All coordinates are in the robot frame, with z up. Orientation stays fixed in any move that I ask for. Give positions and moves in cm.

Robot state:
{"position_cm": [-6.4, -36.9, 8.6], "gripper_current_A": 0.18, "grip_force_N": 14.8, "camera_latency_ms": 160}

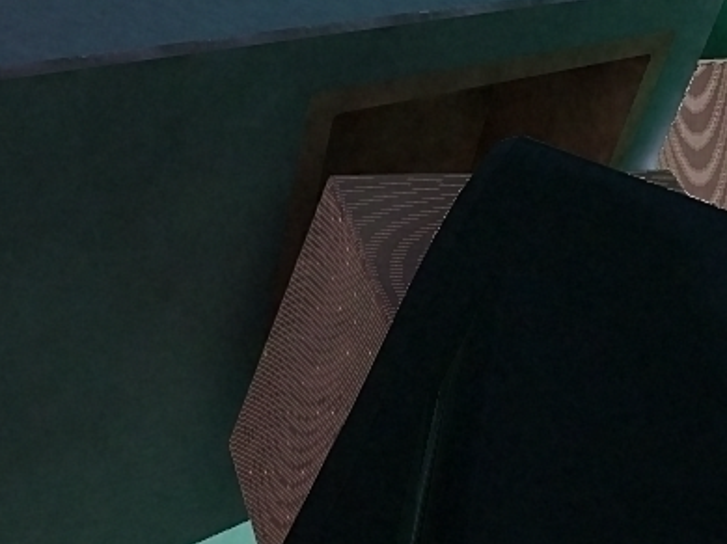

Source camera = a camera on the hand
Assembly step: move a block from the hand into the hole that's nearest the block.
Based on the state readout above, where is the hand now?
[-6.4, -36.9, 8.6]
